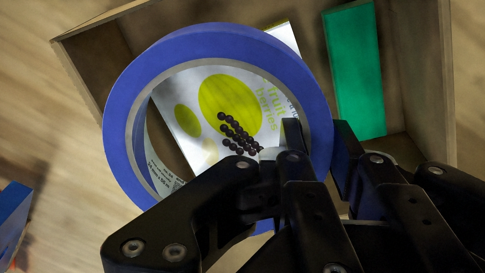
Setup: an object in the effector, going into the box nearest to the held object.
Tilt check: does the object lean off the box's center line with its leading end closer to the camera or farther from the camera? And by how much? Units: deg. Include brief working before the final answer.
If it were straight, the object would be seen about 28° from end-on
It's seen about 24° from end-on
Its tail end leans 28 - 24 = 4° closer to the camera, so its leading end points farther from the camera
So: Farther, 4°
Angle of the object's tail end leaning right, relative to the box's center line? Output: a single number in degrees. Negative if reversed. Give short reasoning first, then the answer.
Leading end at [222, 127]
20 mm back along its center line: [218, 145]
If it were straight, that would be at [218, 148]
The difference has a component of 0.4 px right
At about 2.2 px/mm, that's 0.4 / 2.2 = 0.2 mm
Its tail end leans asin(0.2 / 20) = 1° that way, so its leading end points left
So: +1
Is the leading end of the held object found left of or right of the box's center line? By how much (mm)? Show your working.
Leading end at [222, 127], box at [274, 127]
Gap along the axis ≈ 4.2 mm
Pushed straight in, it lands at [222, 123]
Its miss has a component of 51.9 px left
Scale that way ≈ 1.94 px/mm
Offset = 51.9 / 1.94 = 26.8 mm
So: Left, 26.8 mm
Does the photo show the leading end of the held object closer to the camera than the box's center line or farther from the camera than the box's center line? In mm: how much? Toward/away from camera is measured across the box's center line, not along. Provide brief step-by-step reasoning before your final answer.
Leading end at [222, 127], box at [274, 127]
Gap along the axis ≈ 4.2 mm
Pushed straight in, it lands at [222, 123]
Its miss has a component of 2.1 px closer to the camera
Scale that way ≈ 1.72 px/mm
Offset = 2.1 / 1.72 = 1.2 mm
So: Closer, 1.2 mm
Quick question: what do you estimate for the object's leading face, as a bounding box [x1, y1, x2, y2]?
[120, 22, 325, 210]
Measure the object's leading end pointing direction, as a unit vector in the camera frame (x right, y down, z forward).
[0.02, -0.43, 0.90]
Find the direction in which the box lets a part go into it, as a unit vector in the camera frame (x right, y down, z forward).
[0.03, -0.49, 0.87]
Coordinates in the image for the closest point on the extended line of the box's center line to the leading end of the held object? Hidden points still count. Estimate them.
[274, 131]
